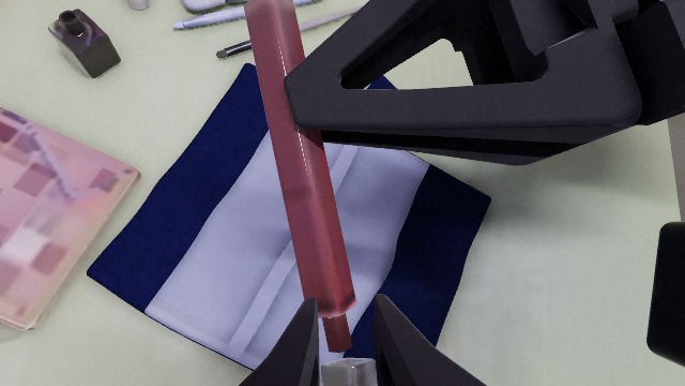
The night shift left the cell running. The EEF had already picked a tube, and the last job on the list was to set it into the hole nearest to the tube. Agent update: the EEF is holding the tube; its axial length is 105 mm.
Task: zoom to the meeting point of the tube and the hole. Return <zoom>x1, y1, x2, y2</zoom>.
<zoom>300, 236, 450, 386</zoom>
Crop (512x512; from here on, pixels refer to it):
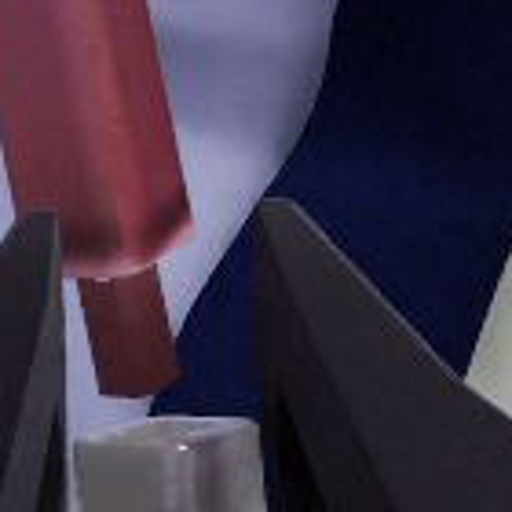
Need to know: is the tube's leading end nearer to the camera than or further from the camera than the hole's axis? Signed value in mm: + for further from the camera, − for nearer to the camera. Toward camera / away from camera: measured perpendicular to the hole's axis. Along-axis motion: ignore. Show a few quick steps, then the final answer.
Leading end at (139, 382), hole at (166, 428)
Gap along the axis ≈ 2.8 mm
Pushed straight in, it lands at (141, 416)
Its miss has a component of 13.8 px further from the camera
Scale that way ≈ 1.76 px/mm
Offset = 13.8 / 1.76 = 7.8 mm
Final answer: +7.8
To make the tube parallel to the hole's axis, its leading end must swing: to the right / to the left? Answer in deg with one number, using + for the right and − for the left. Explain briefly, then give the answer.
Leading end at (139, 382)
30 mm back along its center line: (69, 41)
If it were straight, that would be at (114, 35)
The difference has a component of 43.3 px to the left
At about 11.18 px/mm, that's 43.3 / 11.18 = 3.9 mm
Its back end leans asin(3.9 / 30) = 7° that way, so its leading end points to the right
Final answer: -7
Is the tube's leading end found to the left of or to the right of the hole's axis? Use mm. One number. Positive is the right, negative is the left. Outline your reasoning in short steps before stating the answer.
Leading end at (139, 382), hole at (166, 428)
Gap along the axis ≈ 2.8 mm
Pushed straight in, it lands at (141, 416)
Its miss has a component of 23.4 px to the left
Scale that way ≈ 12.04 px/mm
Offset = 23.4 / 12.04 = 1.9 mm
Final answer: -1.9
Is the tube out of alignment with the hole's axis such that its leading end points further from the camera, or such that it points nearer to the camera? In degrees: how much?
Further, 14 degrees
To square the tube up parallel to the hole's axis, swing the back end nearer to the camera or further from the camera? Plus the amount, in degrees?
Further, 14 degrees
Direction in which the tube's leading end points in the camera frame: [0.20, 0.98, -0.02]
